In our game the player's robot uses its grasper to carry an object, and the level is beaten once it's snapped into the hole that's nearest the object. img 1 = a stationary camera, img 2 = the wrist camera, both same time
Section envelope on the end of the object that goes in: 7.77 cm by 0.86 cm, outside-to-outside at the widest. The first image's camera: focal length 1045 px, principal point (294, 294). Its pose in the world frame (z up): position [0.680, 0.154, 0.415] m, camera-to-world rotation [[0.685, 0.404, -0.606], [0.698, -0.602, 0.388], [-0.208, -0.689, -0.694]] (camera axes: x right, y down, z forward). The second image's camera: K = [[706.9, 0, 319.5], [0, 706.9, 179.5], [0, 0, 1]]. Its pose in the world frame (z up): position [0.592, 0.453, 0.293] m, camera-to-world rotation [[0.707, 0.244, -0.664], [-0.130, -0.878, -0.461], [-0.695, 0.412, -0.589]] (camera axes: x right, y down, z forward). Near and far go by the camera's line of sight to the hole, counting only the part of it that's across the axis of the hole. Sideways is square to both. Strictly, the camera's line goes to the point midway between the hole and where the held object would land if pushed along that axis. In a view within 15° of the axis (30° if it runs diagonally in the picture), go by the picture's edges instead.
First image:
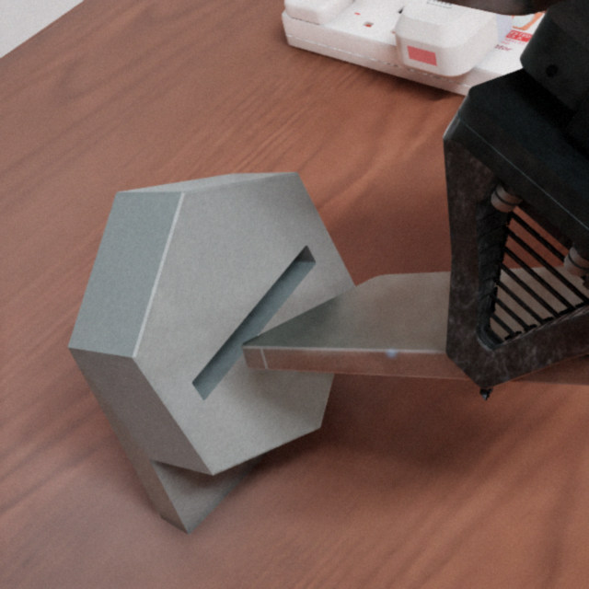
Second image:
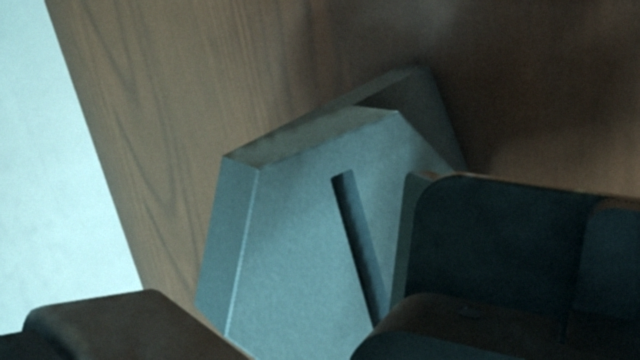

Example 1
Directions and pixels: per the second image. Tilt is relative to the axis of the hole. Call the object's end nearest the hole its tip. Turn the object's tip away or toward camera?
toward
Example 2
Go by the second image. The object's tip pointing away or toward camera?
away
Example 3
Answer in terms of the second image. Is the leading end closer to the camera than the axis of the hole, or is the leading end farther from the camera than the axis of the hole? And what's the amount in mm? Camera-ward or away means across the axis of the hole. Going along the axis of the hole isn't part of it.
2 mm closer
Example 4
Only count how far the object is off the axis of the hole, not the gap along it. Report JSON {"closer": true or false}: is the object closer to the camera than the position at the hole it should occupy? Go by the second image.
{"closer": true}
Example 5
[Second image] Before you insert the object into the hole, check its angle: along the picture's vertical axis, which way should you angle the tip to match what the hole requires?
Down
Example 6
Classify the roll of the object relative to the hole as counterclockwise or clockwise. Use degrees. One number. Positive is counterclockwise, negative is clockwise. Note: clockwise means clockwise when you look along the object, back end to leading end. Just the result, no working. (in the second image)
-22
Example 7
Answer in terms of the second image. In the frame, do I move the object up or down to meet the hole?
down
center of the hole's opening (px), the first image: (257, 319)
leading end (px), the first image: (314, 318)
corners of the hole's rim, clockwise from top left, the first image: (306, 244), (316, 263), (203, 401), (191, 382)
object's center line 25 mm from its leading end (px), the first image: (363, 318)
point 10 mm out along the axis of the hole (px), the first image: (276, 321)
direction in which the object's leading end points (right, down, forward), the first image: [-0.68, 0.02, 0.74]
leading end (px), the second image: (403, 275)
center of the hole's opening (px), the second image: (367, 266)
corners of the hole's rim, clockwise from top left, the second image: (330, 178), (352, 168), (401, 347), (381, 358)
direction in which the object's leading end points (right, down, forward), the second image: [-0.34, -0.20, 0.92]
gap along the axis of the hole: 26 mm
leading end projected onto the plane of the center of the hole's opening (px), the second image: (365, 257)
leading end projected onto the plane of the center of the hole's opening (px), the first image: (263, 313)
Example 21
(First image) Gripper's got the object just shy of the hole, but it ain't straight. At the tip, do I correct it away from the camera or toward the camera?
Toward
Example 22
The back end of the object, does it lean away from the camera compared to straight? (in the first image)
No
